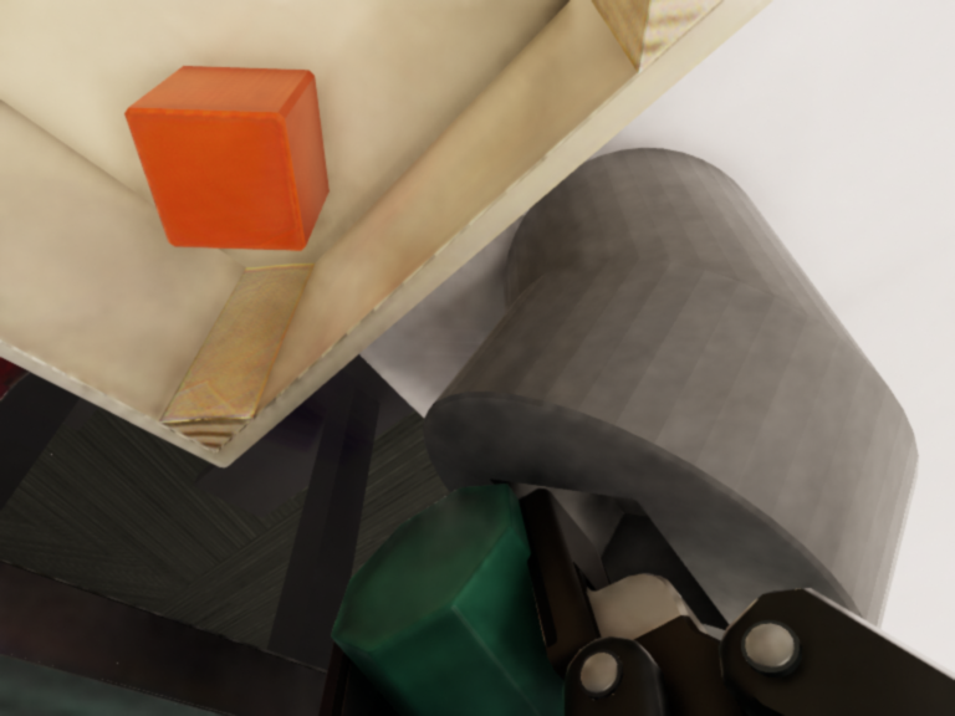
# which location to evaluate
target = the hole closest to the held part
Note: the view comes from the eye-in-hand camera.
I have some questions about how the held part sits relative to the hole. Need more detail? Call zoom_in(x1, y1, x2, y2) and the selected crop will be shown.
zoom_in(410, 216, 910, 716)
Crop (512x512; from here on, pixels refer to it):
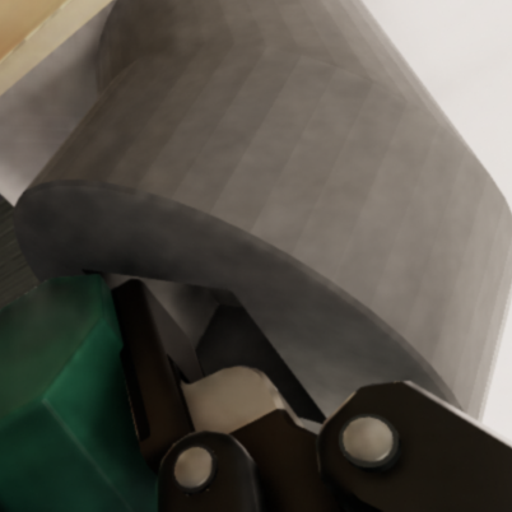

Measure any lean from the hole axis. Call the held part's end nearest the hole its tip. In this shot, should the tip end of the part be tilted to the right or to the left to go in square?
It should be tilted to the left.

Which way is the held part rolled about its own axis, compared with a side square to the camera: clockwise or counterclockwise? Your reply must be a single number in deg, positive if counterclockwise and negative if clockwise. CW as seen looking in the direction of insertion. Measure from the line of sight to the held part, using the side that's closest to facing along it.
-33.8

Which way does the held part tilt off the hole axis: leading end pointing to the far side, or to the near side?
Far side

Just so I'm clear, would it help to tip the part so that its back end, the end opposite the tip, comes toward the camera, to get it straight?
No

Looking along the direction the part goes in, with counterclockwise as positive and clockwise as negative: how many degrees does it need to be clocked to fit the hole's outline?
-7.0°

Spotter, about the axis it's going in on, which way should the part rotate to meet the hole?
Clockwise

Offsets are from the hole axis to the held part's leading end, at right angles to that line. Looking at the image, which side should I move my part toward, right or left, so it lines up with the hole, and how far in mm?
Right, 10.9 mm

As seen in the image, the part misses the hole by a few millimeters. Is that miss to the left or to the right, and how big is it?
To the left, 10.9 mm
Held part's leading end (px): [130, 350]
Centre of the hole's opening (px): [199, 343]
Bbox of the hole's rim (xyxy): [79, 267, 336, 429]
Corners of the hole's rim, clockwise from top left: [79, 267], [231, 290], [336, 429], [178, 379]
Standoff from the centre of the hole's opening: 9.0 mm
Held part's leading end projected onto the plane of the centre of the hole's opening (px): [152, 312]
